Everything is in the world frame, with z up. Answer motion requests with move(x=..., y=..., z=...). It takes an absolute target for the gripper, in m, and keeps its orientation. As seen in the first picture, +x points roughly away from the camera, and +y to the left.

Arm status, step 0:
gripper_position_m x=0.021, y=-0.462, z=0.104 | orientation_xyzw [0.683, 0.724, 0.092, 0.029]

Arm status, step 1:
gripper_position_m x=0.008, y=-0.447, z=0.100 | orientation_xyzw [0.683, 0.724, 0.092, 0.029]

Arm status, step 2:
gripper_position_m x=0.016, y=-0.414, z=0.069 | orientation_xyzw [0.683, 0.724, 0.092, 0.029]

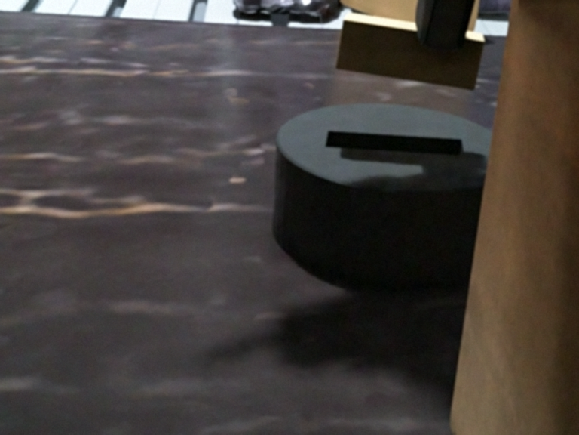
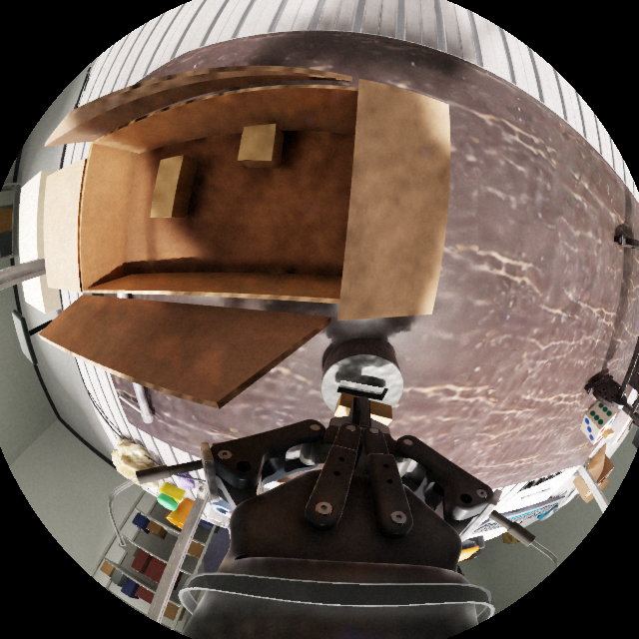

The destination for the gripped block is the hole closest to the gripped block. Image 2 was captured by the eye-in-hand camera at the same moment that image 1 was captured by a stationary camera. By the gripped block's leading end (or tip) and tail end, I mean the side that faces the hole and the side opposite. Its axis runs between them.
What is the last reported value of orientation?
[0.683, 0.724, 0.092, 0.029]
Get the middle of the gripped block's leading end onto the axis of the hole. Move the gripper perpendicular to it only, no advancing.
move(x=0.020, y=-0.413, z=0.069)
